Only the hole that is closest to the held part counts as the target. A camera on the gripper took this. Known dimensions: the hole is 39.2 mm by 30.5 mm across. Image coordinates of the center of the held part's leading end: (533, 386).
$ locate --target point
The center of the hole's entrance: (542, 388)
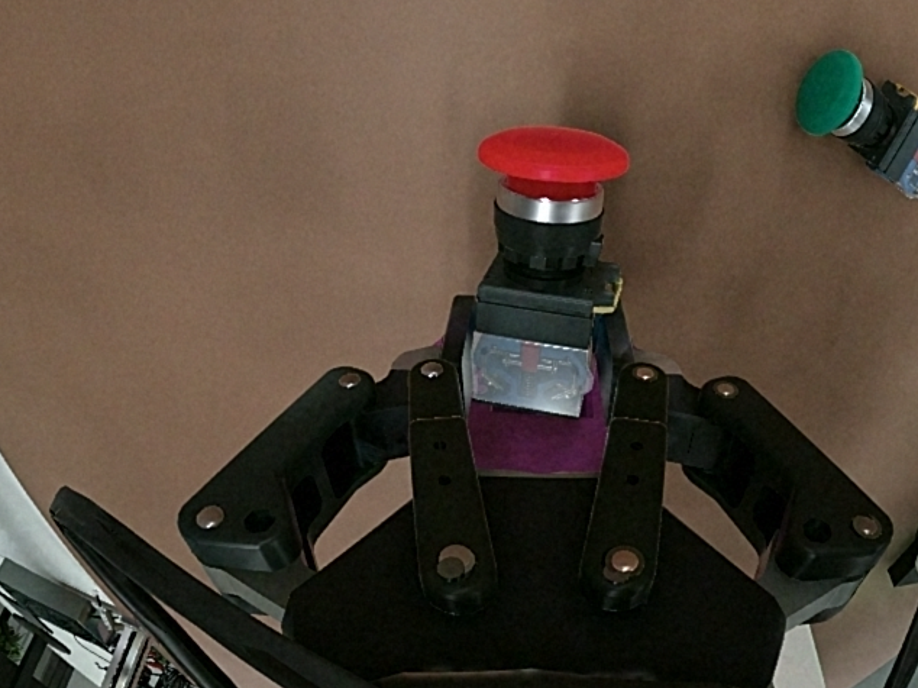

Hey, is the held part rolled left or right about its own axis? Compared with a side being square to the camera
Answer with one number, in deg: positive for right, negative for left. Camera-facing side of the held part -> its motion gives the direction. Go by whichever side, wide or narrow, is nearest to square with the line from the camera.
-7
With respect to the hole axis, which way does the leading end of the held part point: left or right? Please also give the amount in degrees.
Right, 1°
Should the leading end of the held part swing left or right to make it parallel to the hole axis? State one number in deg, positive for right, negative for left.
-1
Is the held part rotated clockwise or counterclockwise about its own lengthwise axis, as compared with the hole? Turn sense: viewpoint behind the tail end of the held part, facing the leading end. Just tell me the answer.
Clockwise
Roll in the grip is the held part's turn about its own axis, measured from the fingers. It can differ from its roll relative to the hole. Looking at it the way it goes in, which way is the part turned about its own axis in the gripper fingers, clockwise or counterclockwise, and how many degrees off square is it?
10° clockwise
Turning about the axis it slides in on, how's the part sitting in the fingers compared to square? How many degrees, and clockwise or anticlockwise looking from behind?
10 degrees clockwise
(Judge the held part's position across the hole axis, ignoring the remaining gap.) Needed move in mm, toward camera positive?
-33.0 mm
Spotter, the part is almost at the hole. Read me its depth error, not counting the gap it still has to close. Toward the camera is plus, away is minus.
+33.0 mm
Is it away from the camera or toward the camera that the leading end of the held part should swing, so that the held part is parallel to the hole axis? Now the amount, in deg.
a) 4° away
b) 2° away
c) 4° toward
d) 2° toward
a
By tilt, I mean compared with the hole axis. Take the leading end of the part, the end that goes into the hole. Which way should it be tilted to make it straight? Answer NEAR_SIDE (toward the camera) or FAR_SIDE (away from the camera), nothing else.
FAR_SIDE
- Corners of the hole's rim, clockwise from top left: (495, 360), (589, 366), (593, 418), (490, 411)
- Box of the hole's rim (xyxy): [490, 360, 593, 418]
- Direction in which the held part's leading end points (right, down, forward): [-0.06, 0.89, 0.44]
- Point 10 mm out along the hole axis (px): (544, 369)
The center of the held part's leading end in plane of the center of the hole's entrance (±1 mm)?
No
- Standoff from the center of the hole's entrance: 30.0 mm
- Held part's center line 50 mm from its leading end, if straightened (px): (547, 247)
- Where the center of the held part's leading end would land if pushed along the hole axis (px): (526, 449)
